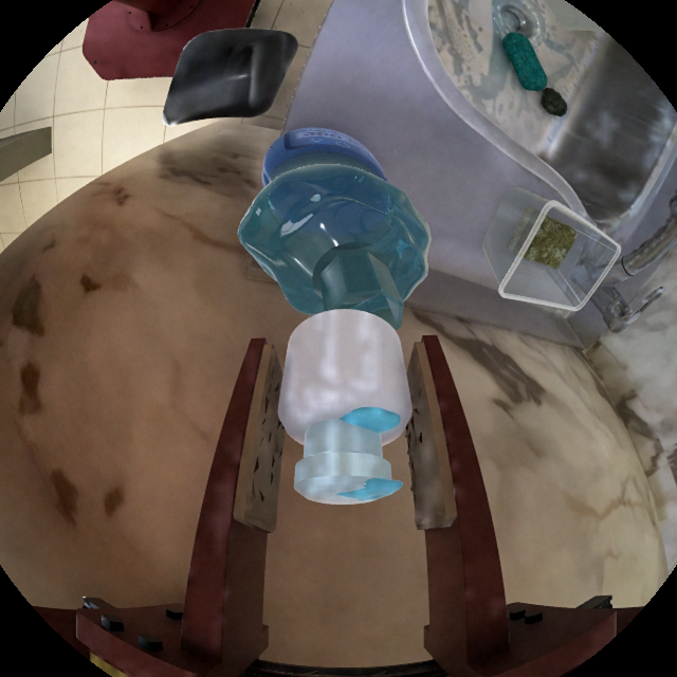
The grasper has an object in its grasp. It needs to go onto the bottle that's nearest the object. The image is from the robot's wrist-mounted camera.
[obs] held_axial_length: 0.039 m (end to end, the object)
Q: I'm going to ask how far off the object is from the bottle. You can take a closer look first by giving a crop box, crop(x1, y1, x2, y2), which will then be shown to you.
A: crop(190, 260, 520, 590)
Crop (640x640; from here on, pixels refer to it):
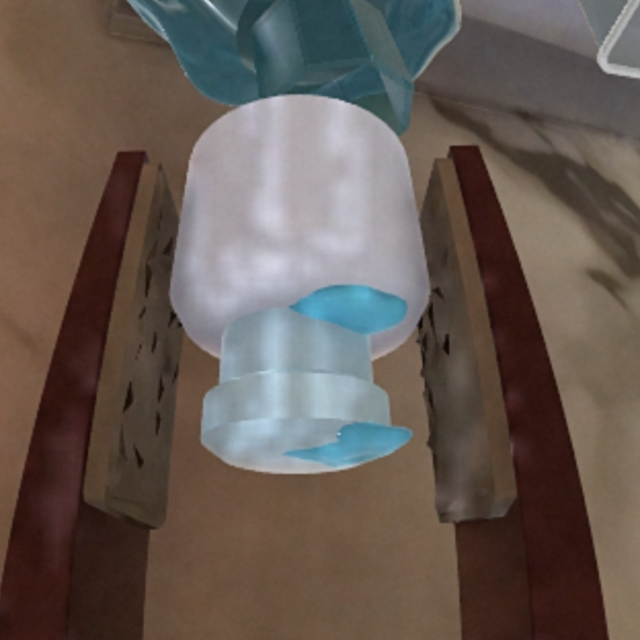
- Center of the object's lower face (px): (298, 181)
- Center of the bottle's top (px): (338, 118)
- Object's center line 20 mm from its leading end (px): (299, 306)
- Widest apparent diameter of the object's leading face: 219 px
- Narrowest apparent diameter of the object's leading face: 151 px
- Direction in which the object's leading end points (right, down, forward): [0.00, -0.70, 0.72]
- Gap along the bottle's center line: 12.0 mm
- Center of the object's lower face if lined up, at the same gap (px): (355, 177)
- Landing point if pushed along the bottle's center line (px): (287, 121)
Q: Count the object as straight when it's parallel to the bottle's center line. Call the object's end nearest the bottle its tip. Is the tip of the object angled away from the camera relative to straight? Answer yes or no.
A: yes
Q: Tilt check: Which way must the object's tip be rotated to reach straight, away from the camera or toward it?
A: The tip must be rotated 6° toward the camera.
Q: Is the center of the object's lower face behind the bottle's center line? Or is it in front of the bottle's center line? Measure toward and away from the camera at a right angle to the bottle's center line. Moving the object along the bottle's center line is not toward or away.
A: In front
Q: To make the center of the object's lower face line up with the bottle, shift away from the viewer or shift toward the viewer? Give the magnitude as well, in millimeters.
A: 2.1 mm away
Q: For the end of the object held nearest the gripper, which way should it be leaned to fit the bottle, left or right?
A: right
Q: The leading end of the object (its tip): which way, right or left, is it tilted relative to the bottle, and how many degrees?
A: Right, 7°
